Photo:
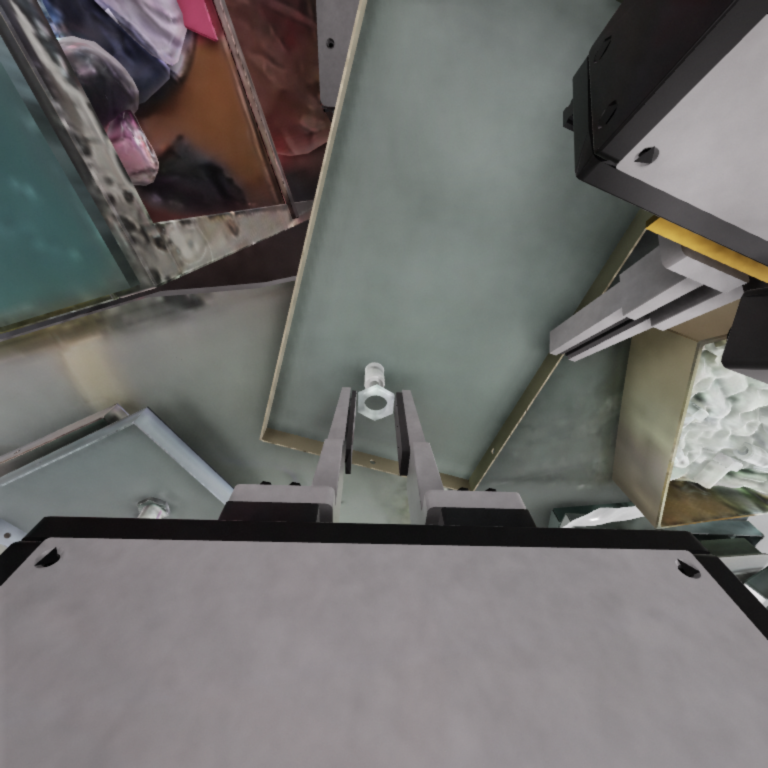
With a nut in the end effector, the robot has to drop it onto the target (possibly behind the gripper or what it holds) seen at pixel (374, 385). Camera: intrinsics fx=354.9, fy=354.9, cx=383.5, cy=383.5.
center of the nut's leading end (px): [375, 400]
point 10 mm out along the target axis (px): [374, 394]
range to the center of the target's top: 19.2 cm
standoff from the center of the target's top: 20.5 mm
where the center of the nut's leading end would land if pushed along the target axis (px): [375, 380]
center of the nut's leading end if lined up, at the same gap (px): [374, 405]

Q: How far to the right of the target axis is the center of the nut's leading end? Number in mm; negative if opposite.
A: +0.6

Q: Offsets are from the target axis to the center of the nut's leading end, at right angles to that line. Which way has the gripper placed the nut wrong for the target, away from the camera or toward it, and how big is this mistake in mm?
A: Toward the camera, 2.8 mm.

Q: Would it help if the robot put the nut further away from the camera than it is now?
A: Yes

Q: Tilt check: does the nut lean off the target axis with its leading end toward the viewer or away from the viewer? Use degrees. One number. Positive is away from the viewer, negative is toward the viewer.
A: -3

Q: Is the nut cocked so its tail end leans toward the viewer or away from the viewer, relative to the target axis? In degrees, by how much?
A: away, 3°
